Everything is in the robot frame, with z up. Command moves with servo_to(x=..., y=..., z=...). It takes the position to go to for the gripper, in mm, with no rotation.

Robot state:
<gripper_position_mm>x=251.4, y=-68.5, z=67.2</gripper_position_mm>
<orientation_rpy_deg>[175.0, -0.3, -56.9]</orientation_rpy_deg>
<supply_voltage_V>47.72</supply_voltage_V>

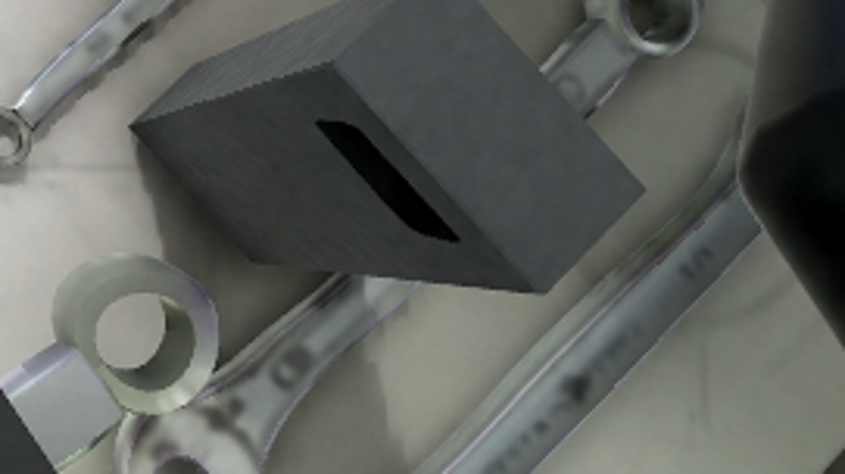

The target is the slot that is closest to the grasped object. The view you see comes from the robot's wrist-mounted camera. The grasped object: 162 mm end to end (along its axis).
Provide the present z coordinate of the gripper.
67.2
